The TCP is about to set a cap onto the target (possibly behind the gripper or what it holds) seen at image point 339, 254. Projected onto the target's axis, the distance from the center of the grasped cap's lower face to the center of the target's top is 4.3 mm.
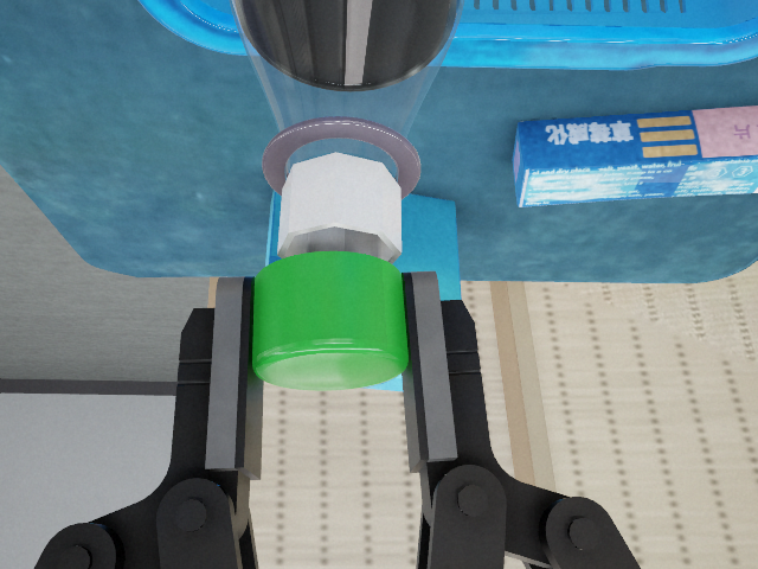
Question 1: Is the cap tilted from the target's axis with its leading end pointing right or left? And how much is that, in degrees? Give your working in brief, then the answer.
Leading end at (329, 284)
10 mm back along its center line: (330, 329)
If it were straight, that would be at (327, 329)
The difference has a component of 3.0 px right
At about 4.98 px/mm, that's 3.0 / 4.98 = 0.6 mm
Its back end leans asin(0.6 / 10) = 3° that way, so its leading end points left
=> left, 3°
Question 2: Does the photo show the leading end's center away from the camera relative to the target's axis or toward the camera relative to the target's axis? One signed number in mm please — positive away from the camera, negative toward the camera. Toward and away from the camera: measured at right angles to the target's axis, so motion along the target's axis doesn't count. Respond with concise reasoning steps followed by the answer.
Leading end at (329, 284), target at (339, 254)
Gap along the axis ≈ 4.3 mm
Pushed straight on, it lands at (329, 265)
Its miss has a component of 11.9 px away from the camera
Scale that way ≈ 2.21 px/mm
Offset = 11.9 / 2.21 = 5.4 mm
=> +5.4
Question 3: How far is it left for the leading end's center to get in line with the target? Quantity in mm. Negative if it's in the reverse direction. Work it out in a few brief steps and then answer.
Leading end at (329, 284), target at (339, 254)
Gap along the axis ≈ 4.3 mm
Pushed straight on, it lands at (329, 265)
Its miss has a component of 9.2 px left
Scale that way ≈ 4.84 px/mm
Offset = 9.2 / 4.84 = 1.9 mm
=> -1.9
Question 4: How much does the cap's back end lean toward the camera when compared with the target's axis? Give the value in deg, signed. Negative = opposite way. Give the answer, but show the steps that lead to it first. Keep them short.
If it were straight, the cap would be seen about 65° from end-on
It's seen about 66° from end-on
Its back end leans 66 - 65 = 1° away from the camera, so its leading end points toward the camera
=> -1
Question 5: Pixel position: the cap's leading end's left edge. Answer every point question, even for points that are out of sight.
(254, 285)
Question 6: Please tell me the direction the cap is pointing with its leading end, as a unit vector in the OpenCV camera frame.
[-0.06, -0.91, 0.40]
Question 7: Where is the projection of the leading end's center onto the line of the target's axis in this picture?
(338, 273)
